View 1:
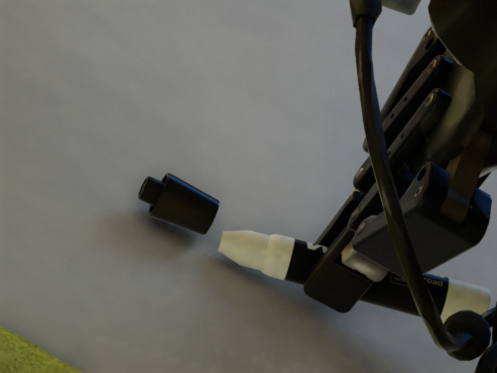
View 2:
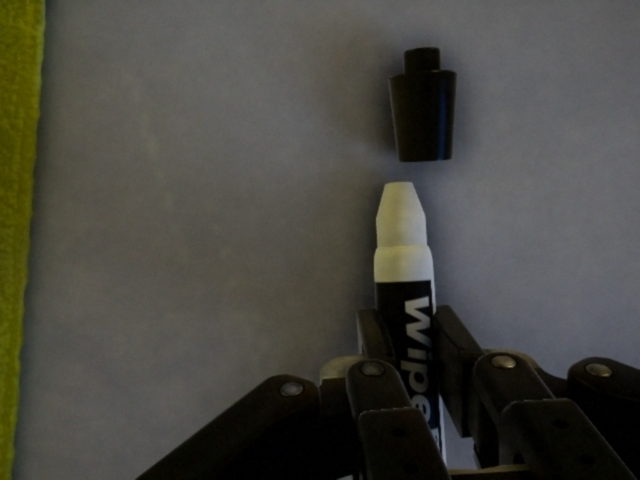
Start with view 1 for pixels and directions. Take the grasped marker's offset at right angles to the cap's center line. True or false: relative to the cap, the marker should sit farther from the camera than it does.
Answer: True
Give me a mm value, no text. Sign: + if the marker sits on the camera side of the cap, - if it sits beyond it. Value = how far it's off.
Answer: 4
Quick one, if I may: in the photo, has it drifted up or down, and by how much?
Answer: Down, 7 mm
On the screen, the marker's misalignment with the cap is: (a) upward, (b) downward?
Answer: (b) downward
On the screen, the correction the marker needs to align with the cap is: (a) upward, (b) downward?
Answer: (a) upward
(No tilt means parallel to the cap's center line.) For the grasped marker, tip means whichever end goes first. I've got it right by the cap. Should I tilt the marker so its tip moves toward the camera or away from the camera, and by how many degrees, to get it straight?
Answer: Tip toward the camera, 8°
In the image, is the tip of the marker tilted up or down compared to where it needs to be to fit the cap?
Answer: down
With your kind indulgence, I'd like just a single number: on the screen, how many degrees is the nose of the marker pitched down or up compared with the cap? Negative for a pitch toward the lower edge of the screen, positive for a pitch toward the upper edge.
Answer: -9°
